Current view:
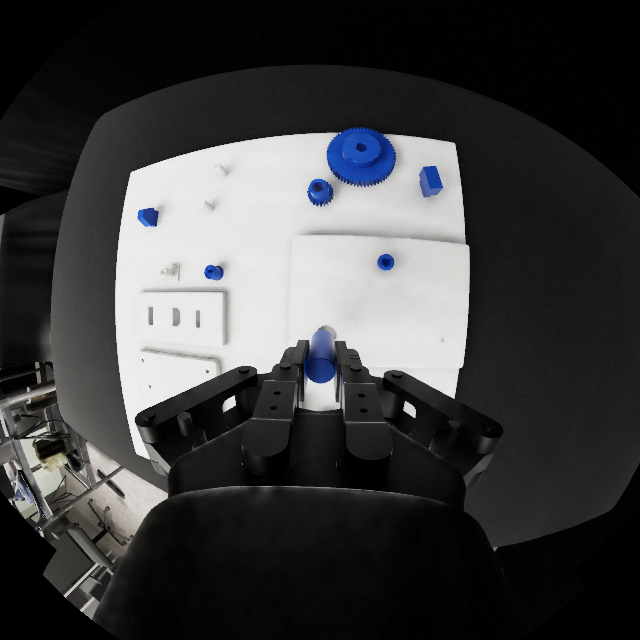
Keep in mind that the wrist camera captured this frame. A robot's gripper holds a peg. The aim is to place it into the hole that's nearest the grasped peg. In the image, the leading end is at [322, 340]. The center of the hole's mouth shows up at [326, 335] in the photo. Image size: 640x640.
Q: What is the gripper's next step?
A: Tilt the peg's rear end 5 deg to the left and 11 deg toward the top of the picture, pivoting on its leading end. Shift the peg 0.6 mm to the right. Then guide it straight in.

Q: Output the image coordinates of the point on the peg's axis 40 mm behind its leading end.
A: [320, 364]

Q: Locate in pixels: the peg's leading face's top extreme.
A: [322, 329]

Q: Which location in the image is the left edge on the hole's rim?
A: [315, 335]

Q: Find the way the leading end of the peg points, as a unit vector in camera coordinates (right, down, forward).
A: [0.03, -0.27, 0.96]

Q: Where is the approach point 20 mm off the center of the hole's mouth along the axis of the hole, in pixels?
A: [323, 339]

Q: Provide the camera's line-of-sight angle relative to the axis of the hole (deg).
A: 10 deg

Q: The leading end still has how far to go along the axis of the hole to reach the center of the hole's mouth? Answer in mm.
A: Can't tell exactly when looking along the axis: roughly 11 to 33 mm. A side view would help.

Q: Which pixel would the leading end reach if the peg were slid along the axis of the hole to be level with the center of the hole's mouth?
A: [325, 335]

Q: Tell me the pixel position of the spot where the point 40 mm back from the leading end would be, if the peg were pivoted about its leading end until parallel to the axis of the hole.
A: [314, 351]

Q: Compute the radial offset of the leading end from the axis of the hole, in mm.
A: 0.6 mm
